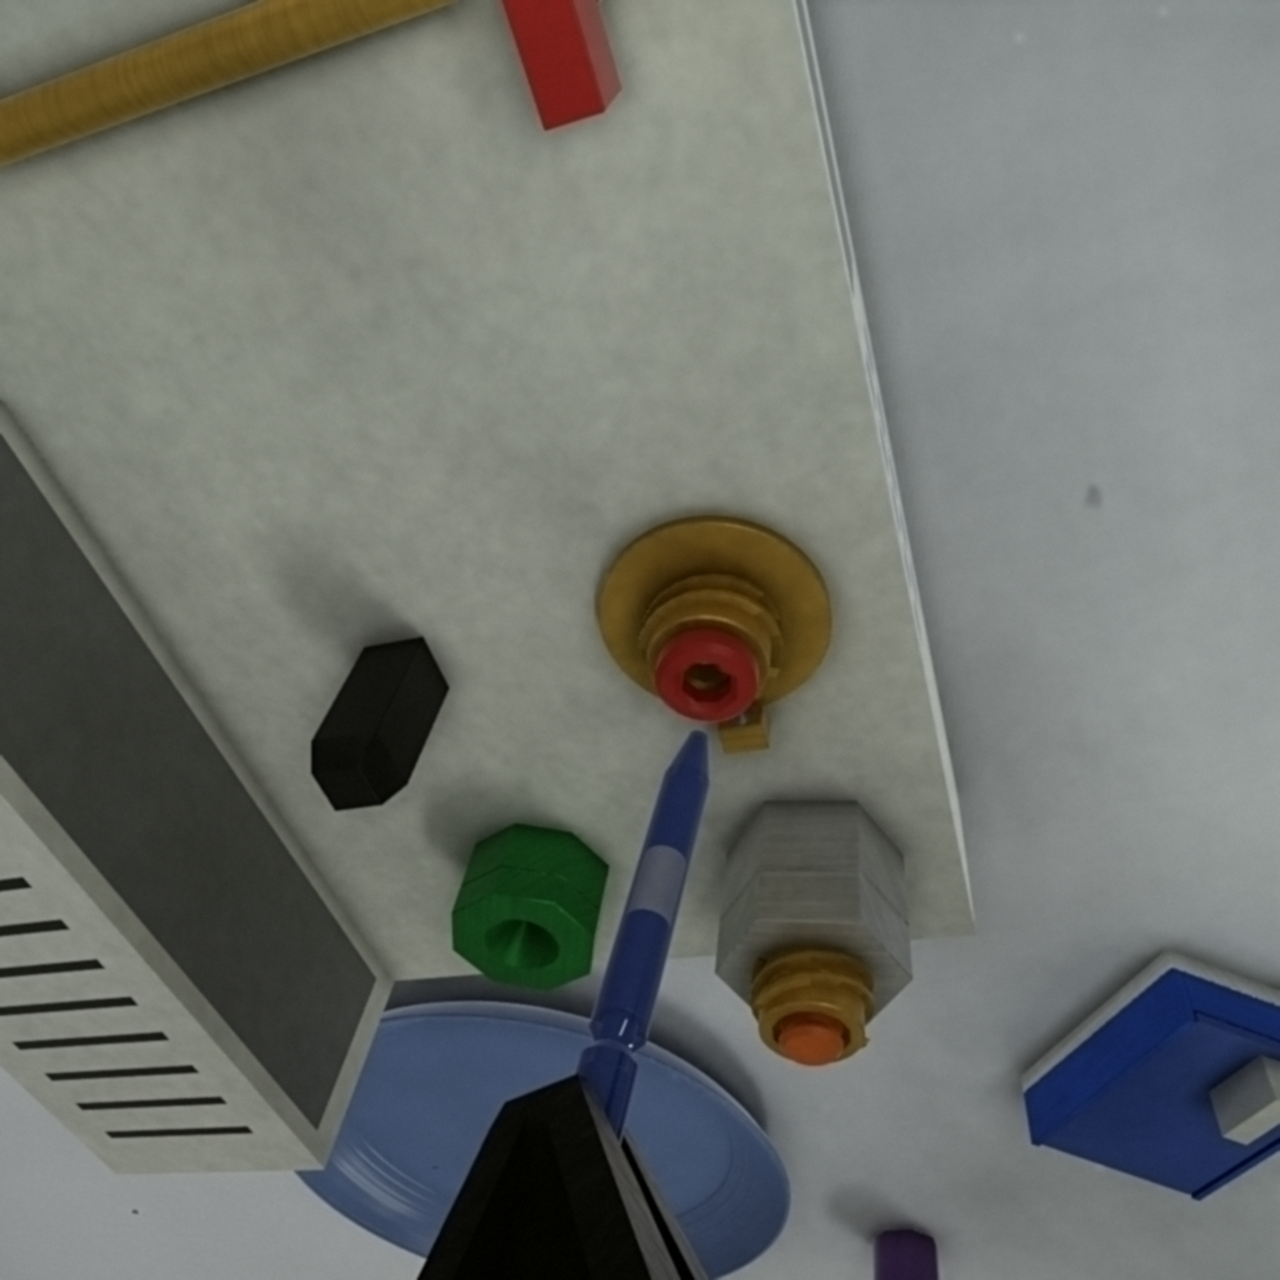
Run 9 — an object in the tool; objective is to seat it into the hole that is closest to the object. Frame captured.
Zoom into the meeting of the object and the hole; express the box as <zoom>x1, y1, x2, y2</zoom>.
<zoom>610, 620, 850, 860</zoom>
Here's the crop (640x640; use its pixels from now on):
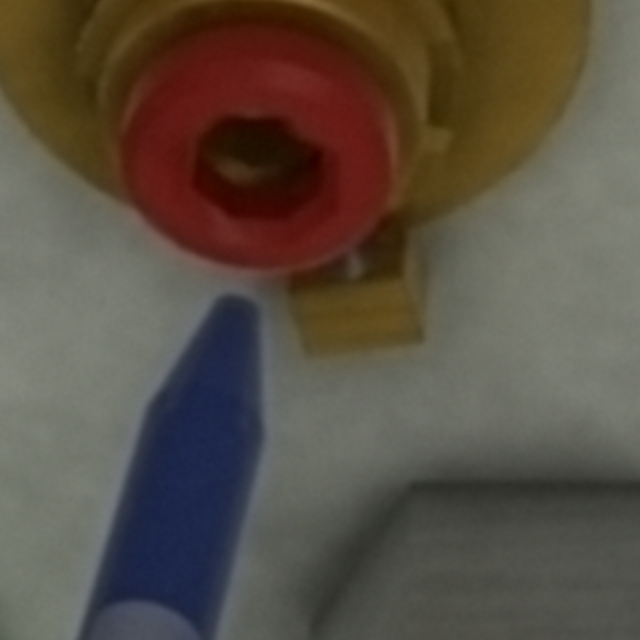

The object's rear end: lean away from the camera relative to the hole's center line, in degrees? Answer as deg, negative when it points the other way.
1

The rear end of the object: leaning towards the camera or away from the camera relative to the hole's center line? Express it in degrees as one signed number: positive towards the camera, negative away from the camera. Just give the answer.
-1

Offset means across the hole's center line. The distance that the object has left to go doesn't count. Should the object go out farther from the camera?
No

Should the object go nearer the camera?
Yes

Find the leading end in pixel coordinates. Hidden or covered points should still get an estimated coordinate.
(236, 312)

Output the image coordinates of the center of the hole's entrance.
(254, 179)

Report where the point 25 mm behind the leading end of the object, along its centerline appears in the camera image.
(157, 602)

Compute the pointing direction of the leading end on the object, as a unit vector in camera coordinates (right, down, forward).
[0.22, -0.60, 0.77]

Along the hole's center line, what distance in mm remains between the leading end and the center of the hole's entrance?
8.3 mm

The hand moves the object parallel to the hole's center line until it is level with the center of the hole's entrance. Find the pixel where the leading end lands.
(248, 228)
